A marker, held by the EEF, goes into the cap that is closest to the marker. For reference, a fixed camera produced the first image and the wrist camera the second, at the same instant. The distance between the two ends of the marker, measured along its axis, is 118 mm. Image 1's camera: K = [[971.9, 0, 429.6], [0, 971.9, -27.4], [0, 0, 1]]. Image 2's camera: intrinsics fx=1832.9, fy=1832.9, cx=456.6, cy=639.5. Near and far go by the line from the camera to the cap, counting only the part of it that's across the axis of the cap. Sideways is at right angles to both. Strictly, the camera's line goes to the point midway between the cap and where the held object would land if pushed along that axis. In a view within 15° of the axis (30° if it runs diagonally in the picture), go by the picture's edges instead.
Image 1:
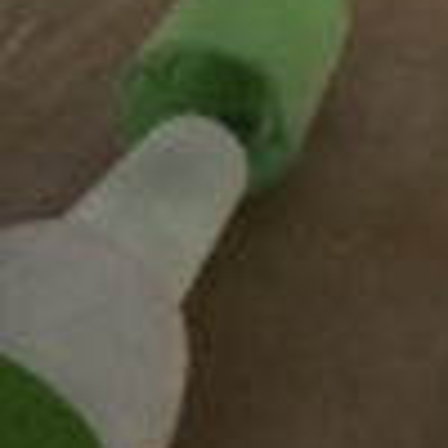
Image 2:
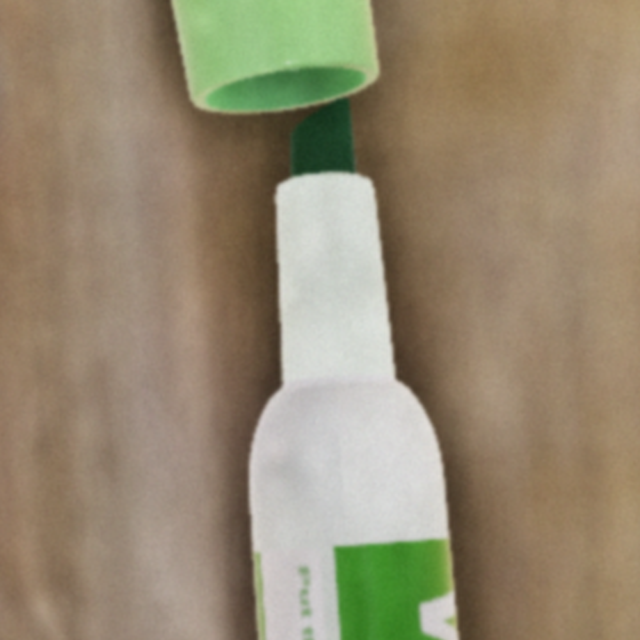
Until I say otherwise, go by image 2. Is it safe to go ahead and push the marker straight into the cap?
Not yet. Swing the marker's back end 5° to the right, pivoting on its leading end. Move the marker 3.4 mm to the left. Then push it straight in.

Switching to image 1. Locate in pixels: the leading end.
(240, 120)

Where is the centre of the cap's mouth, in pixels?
(205, 124)

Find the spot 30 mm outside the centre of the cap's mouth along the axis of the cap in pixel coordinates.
(47, 393)

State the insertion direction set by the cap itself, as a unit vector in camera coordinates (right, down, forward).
[0.07, -0.34, 0.94]

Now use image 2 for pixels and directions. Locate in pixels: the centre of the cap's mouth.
(286, 89)

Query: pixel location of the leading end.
(329, 98)

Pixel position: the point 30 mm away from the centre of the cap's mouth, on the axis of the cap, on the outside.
(345, 450)

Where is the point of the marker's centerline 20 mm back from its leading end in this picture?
(347, 345)

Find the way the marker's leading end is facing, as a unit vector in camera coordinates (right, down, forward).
[-0.07, -1.00, -0.06]

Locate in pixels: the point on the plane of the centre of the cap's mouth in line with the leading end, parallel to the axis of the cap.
(325, 78)

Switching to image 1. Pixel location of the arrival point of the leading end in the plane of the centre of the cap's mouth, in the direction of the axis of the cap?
(245, 110)
